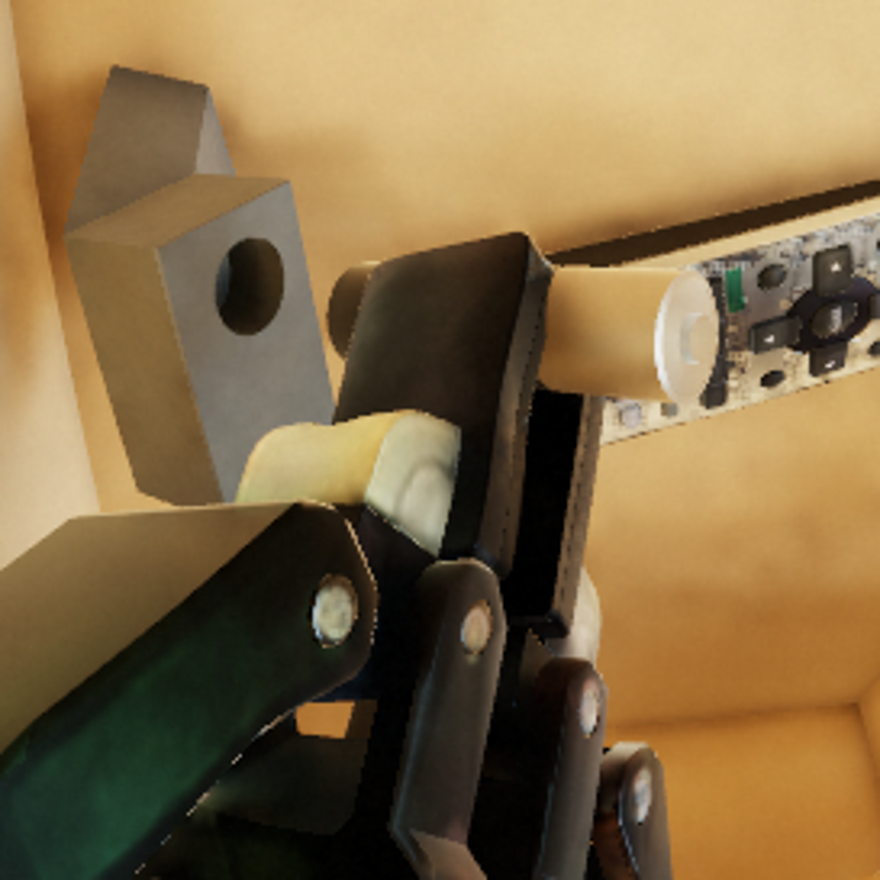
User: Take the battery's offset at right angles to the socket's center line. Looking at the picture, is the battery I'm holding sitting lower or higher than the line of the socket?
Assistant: lower

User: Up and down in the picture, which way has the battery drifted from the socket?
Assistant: Down

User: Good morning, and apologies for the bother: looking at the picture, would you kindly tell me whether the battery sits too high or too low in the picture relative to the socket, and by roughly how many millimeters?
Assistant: Too low, by 2 mm

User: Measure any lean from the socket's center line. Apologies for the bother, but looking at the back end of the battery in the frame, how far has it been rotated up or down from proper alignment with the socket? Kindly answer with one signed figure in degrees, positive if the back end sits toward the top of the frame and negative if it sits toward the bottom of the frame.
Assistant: +4°

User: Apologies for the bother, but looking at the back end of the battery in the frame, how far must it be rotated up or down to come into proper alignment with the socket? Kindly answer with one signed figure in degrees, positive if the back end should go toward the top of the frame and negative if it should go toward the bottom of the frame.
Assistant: -4°

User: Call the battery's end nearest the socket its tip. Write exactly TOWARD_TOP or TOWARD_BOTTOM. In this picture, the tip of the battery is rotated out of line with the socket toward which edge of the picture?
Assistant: TOWARD_BOTTOM

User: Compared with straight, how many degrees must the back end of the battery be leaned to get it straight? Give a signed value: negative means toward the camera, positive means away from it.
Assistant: +8°

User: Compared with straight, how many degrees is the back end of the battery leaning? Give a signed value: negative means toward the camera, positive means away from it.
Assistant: -8°

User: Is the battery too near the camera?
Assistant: Yes

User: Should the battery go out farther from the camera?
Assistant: Yes

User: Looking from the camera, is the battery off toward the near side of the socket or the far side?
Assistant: Near side
